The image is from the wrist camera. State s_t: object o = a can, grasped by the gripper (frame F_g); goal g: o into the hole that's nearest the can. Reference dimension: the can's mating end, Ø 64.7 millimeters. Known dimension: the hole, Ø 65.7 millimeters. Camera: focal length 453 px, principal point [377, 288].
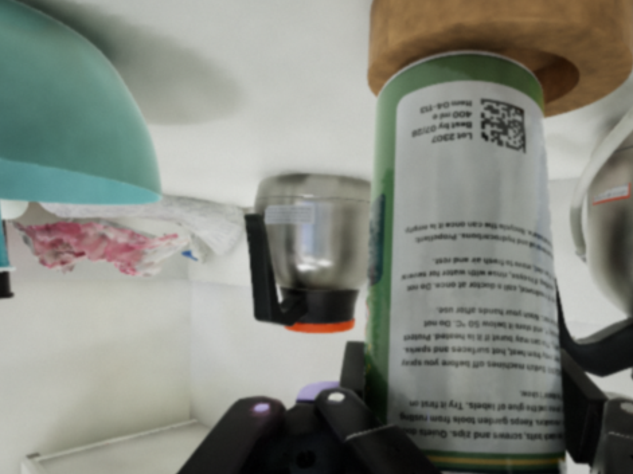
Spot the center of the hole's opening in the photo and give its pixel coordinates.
[491, 86]
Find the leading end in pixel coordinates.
[456, 108]
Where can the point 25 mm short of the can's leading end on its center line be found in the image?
[456, 165]
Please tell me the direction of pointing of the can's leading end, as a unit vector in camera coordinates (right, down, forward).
[0.04, -0.97, 0.25]
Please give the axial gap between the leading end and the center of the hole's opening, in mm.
11.1 mm
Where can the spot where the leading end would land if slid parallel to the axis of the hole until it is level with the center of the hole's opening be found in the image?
[457, 80]
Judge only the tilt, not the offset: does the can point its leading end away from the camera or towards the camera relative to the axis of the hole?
Away
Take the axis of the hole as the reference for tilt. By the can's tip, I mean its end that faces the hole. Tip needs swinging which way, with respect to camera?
Toward the camera.
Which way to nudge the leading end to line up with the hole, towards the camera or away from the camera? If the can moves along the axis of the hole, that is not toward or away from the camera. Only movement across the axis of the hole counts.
Away
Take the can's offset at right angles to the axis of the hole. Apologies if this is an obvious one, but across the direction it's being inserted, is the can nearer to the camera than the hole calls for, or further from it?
nearer
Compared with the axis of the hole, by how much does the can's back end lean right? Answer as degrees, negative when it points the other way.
+3.3
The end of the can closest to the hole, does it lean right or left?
It leans left.
